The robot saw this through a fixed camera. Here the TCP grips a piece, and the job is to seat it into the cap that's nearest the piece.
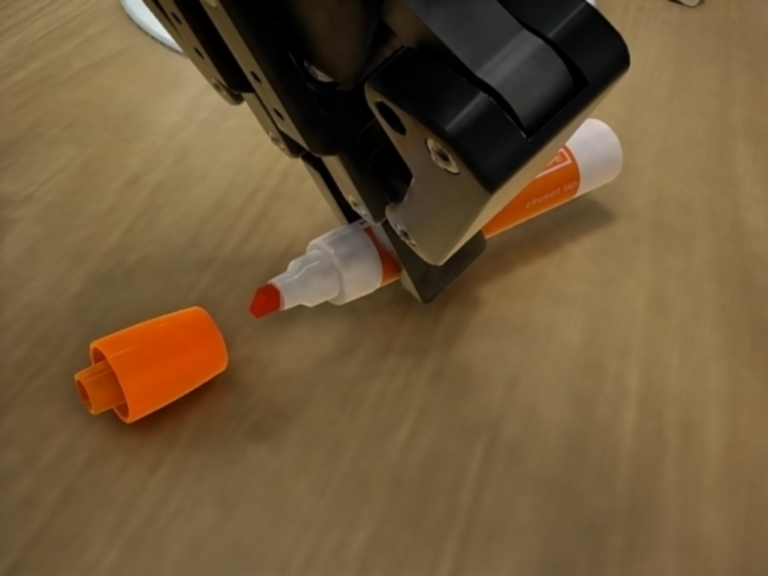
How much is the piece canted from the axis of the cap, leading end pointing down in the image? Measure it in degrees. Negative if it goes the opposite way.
0

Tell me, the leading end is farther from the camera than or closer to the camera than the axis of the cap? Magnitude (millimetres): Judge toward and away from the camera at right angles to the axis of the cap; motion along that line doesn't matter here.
2.4 mm closer

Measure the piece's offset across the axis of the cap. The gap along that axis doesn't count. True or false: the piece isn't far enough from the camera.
True

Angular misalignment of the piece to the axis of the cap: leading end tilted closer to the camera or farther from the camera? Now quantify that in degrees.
1 degree farther
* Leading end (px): [252, 309]
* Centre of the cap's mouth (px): [210, 338]
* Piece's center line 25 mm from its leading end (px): [345, 267]
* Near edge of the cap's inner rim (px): [219, 334]
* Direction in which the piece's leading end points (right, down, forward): [-0.79, 0.38, -0.48]
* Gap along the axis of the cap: 10.6 mm
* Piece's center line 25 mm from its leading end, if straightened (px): [345, 268]
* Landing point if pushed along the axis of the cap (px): [209, 328]
